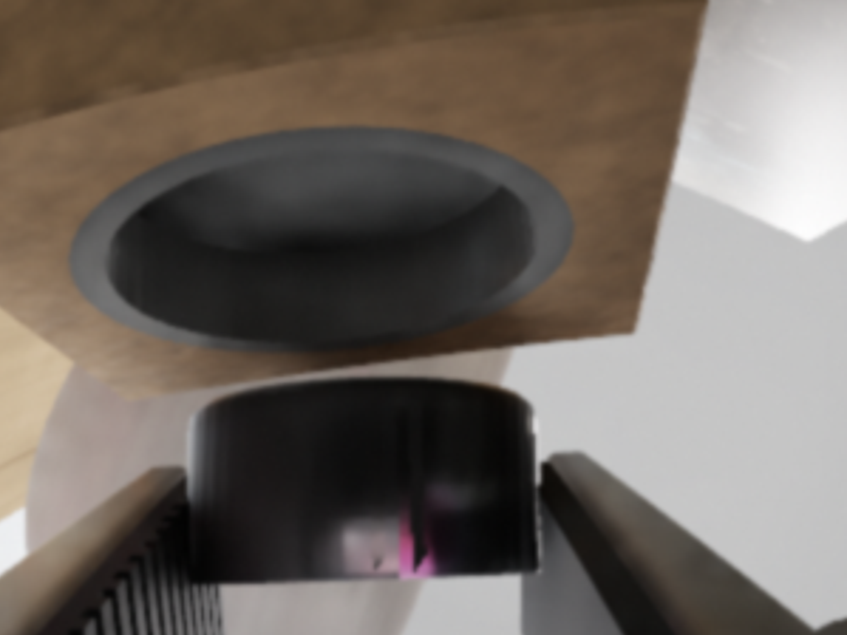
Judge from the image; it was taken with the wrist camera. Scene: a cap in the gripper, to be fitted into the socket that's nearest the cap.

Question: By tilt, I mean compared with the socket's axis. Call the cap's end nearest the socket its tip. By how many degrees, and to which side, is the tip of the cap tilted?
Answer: 3° to the right
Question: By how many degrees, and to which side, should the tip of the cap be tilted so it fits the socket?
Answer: 3° to the left
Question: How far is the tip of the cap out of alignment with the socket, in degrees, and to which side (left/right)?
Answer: 3 degrees, right
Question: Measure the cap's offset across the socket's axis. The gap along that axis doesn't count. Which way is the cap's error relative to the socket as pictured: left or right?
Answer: Right
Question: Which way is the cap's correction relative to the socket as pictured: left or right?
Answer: Left
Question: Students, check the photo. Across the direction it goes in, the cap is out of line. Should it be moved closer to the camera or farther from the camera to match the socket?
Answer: Closer
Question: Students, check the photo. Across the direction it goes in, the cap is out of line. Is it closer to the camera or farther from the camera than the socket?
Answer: Farther
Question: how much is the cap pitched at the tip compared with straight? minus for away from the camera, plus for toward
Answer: +8°
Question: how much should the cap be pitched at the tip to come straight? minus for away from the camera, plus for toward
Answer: -8°
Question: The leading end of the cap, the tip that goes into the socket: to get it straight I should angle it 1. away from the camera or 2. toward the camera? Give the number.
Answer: 1
